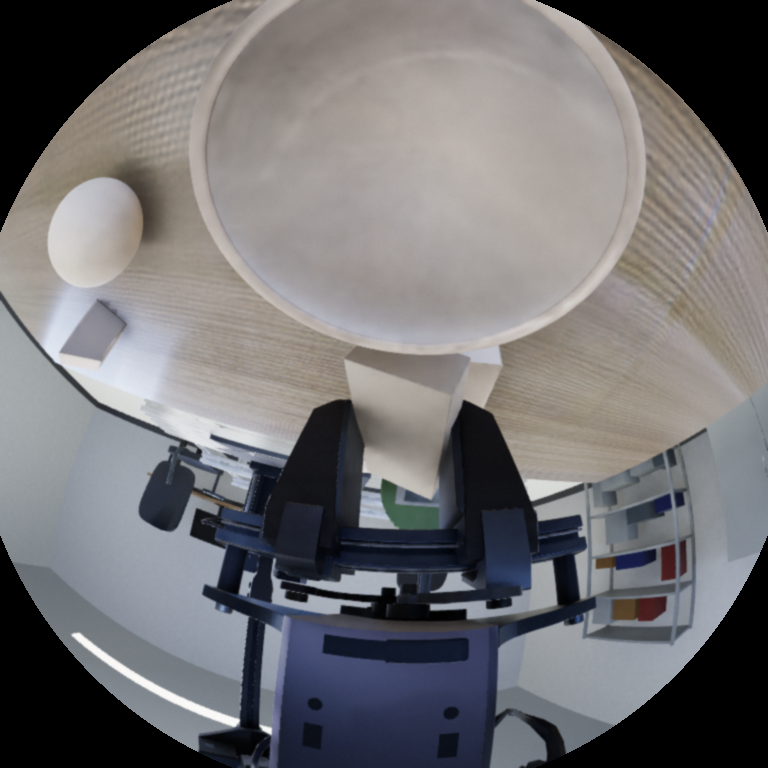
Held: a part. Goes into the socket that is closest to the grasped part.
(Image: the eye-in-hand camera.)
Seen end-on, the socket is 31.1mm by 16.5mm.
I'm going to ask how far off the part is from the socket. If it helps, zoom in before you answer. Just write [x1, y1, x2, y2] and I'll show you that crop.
[270, 340, 530, 600]
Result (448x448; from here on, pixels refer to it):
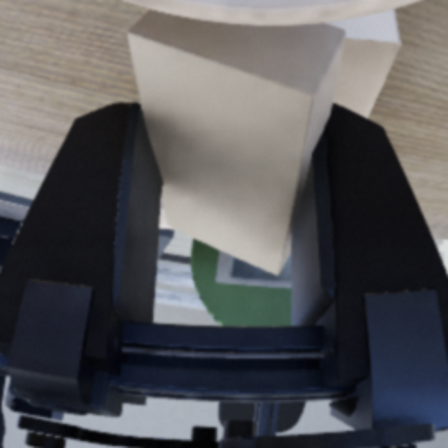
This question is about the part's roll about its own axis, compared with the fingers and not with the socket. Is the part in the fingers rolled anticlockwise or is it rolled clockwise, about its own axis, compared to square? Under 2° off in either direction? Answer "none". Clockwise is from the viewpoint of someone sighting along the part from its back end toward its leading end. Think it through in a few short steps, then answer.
Across its leading end, its midline runs from [182, 202] to [292, 250]
Square in the fingers, that would run from [174, 225] to [297, 226]
So it's rolled about 26° clockwise
So: Clockwise
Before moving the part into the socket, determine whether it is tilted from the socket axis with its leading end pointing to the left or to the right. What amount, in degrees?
Left, 1°
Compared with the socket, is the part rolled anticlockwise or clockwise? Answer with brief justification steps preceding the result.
Across its leading end, its midline runs from [182, 202] to [292, 250]
Matched to the socket, that would run from [175, 220] to [297, 230]
So it's rolled about 21° clockwise
So: Clockwise
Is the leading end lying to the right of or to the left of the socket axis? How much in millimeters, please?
Left, 13.7 mm
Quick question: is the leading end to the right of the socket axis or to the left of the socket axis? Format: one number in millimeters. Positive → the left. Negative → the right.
13.7
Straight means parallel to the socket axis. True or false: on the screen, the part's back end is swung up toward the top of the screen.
True
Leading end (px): [235, 226]
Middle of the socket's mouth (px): [281, 255]
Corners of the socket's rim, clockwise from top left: [234, 226], [332, 232], [330, 283], [228, 277]
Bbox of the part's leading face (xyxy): [167, 180, 304, 276]
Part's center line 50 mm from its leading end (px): [235, 78]
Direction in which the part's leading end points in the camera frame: [0.06, 0.71, 0.70]
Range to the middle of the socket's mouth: 15.4 cm
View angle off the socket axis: 13°
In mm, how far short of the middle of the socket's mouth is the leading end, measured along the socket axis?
Unclear when looking along the axis: roughly 32 to 49 mm. A side view would help.
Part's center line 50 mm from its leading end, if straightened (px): [230, 131]
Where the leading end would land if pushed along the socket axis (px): [237, 258]
